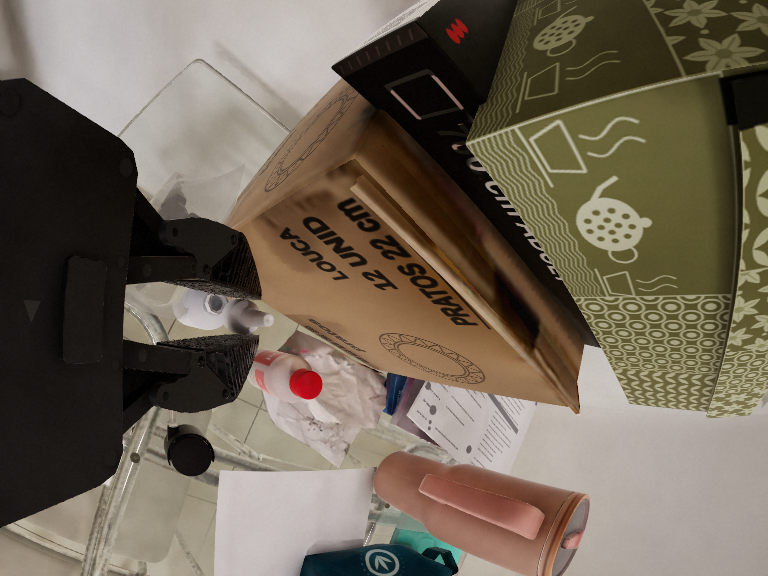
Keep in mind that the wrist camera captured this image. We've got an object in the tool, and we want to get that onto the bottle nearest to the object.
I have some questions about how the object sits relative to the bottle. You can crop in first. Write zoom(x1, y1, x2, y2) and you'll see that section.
zoom(190, 250, 290, 350)
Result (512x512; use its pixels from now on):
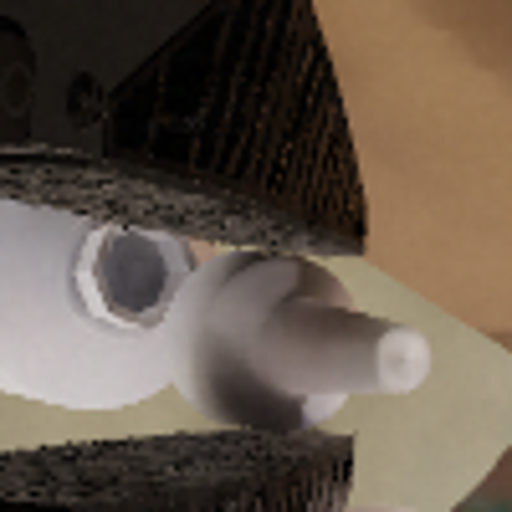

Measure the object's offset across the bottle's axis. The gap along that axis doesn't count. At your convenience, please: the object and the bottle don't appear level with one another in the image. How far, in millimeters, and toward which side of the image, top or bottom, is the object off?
Toward the bottom, 8.2 mm

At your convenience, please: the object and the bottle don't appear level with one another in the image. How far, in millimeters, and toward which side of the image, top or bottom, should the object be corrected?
Toward the top, 8.2 mm

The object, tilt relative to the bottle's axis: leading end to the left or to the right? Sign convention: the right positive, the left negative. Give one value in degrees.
-5

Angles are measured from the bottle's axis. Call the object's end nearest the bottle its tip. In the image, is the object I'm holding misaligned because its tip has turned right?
No

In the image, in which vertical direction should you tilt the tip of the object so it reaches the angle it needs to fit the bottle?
Down

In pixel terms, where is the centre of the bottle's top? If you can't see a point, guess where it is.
(145, 271)

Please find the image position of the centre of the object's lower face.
(240, 338)

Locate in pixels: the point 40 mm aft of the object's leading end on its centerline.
(395, 357)

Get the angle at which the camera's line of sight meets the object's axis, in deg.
21°

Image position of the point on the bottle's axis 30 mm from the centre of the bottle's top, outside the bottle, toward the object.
(206, 264)

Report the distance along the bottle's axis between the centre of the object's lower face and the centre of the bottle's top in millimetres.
Unclear from nearly end-on: about 16 to 41 mm. A side view would help.

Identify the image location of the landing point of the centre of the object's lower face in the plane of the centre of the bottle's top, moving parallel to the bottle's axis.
(164, 335)

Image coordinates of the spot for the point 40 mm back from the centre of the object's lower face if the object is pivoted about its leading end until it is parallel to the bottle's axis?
(362, 342)
